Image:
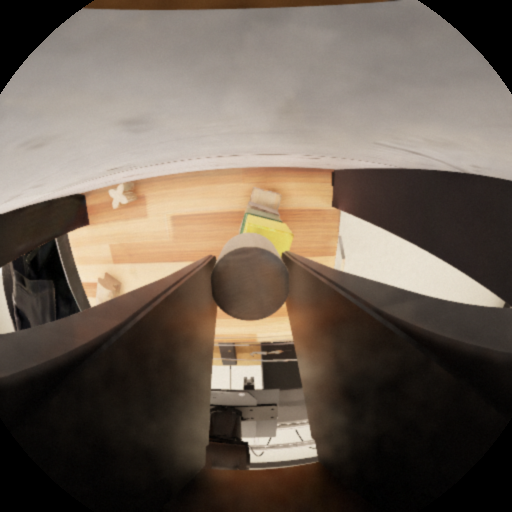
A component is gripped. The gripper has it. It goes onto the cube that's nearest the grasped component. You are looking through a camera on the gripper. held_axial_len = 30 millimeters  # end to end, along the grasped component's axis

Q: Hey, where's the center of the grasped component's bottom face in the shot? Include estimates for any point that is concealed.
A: [249, 261]
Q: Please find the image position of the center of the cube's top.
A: [264, 251]
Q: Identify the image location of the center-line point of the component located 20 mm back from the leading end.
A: [249, 276]
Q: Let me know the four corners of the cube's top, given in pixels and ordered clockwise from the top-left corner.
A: [246, 222], [294, 234], [280, 278], [235, 268]
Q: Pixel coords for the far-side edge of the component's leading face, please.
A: [251, 288]
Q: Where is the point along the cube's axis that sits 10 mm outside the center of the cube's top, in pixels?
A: [265, 258]
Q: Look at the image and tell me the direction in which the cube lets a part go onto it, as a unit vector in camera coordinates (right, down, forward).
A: [-0.02, -0.36, 0.93]
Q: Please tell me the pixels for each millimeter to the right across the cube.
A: 1.7
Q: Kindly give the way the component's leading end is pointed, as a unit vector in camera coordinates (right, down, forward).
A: [-0.04, -0.26, 0.96]
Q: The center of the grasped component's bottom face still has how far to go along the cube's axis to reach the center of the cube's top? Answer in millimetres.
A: 23.6 mm
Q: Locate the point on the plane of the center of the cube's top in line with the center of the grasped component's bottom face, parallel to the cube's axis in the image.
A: [249, 246]
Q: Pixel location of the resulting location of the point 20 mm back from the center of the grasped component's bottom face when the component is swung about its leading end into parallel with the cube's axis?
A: [248, 281]
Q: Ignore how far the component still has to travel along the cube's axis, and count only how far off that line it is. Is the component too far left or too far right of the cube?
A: left
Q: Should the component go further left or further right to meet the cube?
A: right
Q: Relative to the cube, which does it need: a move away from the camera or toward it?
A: away
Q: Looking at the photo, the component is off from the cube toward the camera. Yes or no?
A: Yes
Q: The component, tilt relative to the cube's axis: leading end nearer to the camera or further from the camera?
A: further
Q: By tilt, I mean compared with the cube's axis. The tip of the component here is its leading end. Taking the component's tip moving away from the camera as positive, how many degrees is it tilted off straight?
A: 6°
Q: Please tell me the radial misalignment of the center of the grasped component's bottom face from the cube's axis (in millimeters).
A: 9.6
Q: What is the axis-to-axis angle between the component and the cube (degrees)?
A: 6
